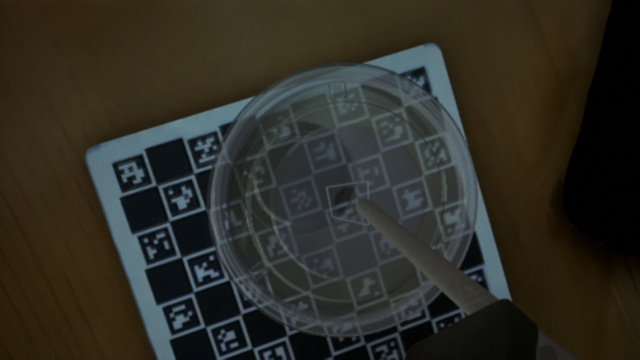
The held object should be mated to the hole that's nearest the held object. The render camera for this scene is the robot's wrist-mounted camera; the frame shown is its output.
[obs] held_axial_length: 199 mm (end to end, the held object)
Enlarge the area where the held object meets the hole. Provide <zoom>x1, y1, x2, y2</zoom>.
<zoom>300, 140, 400, 240</zoom>
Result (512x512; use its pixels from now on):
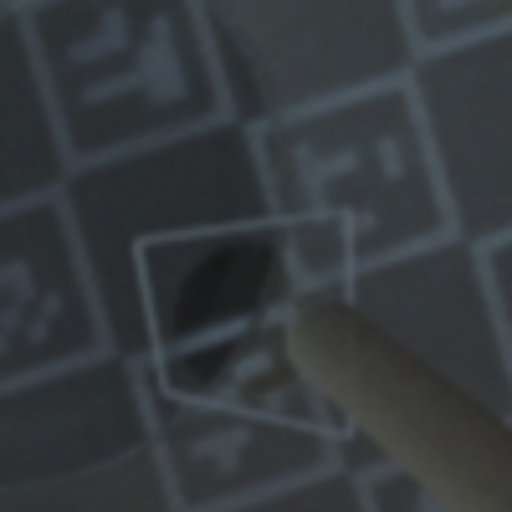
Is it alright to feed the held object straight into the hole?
Not yet. Swing the held object's back end 3° to the right and 3° toward the top of the picture, pivoting on its leading end. Shift the held object 4 mm to the left. Then slide it straight in.
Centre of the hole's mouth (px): (272, 319)
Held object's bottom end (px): (328, 341)
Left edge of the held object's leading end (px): (286, 341)
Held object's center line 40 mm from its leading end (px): (448, 442)
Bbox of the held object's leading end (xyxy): [286, 298, 370, 383]
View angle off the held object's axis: 13°
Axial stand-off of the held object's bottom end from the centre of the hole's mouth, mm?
Can't tell exactly from nearly end-on: about 0 to 8 mm. A side view would help.
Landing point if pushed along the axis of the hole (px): (321, 337)
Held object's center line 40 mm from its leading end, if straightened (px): (480, 411)
